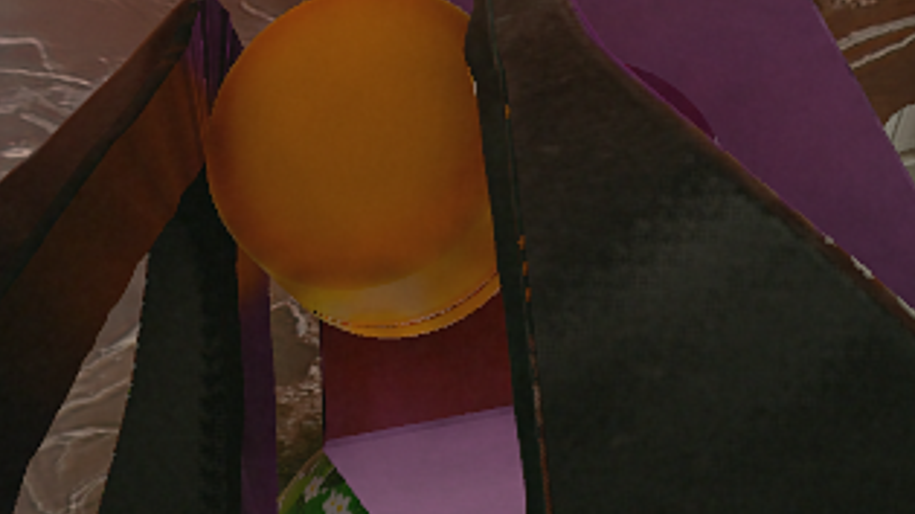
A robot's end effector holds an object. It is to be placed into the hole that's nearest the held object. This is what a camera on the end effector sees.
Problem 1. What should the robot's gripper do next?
Tilt the object's rear end 4.0° right and 10.2° away from the camera, pivoting on its leading end. Move the object 18.6 mm right and 1.5 mm away from the camera. Then slide it straight in.
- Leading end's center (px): [398, 184]
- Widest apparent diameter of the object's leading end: 296 px
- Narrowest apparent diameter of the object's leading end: 268 px
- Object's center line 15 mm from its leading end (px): [357, 125]
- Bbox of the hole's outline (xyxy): [436, 58, 724, 308]
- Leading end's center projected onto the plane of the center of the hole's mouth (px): [417, 230]
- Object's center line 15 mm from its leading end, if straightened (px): [363, 98]
